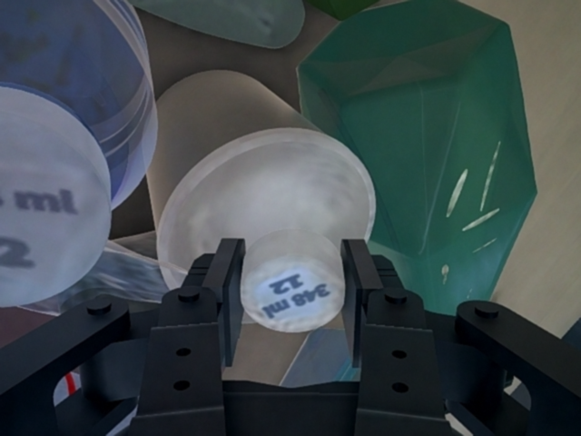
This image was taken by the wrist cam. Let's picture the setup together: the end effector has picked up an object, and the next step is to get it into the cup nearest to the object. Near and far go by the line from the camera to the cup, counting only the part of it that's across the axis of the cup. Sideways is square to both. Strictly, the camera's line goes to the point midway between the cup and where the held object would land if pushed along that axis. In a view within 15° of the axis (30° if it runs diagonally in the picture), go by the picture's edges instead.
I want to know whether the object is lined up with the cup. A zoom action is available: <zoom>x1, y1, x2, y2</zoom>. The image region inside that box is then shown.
<zoom>110, 50, 450, 390</zoom>
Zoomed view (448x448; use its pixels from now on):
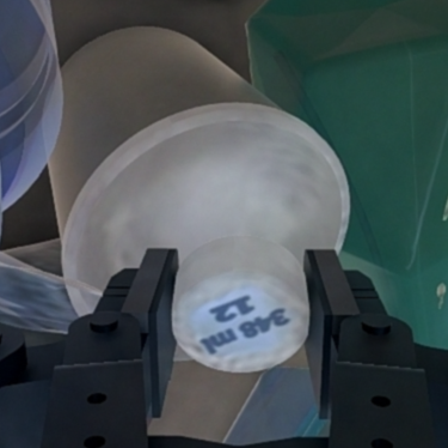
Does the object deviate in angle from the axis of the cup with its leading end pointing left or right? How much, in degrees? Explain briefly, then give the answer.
Leading end at (240, 286)
10 mm back along its center line: (240, 315)
If it were straight, that would be at (257, 313)
The difference has a component of 15.0 px left
At about 4.52 px/mm, that's 15.0 / 4.52 = 3.3 mm
Its back end leans asin(3.3 / 10) = 19° that way, so its leading end points right
=> right, 19 deg
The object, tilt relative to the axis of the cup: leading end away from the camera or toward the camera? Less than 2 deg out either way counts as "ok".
away
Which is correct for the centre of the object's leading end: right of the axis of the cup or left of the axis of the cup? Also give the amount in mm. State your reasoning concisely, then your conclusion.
Leading end at (240, 286), cup at (217, 249)
Gap along the axis ≈ 15.0 mm
Pushed straight in, it lands at (218, 249)
Its miss has a component of 0.6 px right
Scale that way ≈ 4.01 px/mm
Offset = 0.6 / 4.01 = 0.1 mm
=> right, 0.1 mm
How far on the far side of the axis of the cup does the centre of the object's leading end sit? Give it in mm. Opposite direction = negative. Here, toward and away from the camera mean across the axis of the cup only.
0.2
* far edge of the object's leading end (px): (263, 330)
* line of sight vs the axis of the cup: 42 deg
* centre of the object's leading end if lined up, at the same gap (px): (239, 286)
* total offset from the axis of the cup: 0.3 mm
